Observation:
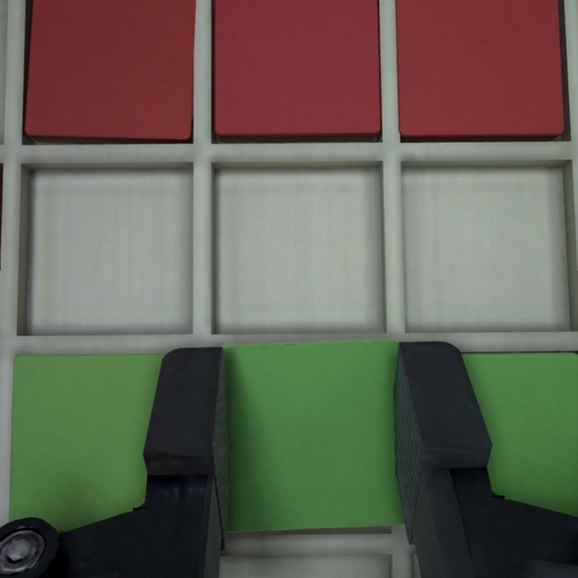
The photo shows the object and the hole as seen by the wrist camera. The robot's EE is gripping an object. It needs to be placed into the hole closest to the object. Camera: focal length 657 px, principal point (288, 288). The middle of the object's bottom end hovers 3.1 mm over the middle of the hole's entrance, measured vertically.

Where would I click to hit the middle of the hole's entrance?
(300, 442)
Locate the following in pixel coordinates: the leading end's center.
(310, 430)
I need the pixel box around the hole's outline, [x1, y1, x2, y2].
[209, 351, 392, 536]
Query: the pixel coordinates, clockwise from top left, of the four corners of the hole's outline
(210, 353), (388, 351), (392, 534), (209, 536)
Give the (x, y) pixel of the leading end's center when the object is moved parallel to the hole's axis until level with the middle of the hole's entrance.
(309, 428)
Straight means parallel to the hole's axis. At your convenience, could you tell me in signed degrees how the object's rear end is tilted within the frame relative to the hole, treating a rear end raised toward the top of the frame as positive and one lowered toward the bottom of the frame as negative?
-5.7°
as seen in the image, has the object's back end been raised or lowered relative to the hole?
it's been lowered.
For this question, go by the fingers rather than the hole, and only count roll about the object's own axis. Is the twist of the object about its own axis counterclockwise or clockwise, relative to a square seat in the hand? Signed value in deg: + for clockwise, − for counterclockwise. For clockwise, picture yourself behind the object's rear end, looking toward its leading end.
-0.7
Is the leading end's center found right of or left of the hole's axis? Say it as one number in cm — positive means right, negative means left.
0.14
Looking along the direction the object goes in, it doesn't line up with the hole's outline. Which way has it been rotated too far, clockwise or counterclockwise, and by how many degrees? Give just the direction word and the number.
counterclockwise 1.7
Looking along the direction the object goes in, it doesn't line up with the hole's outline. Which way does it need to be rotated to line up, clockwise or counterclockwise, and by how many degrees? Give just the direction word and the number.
clockwise 1.7
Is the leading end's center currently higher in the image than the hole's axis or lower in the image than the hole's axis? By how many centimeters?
0.22 cm higher
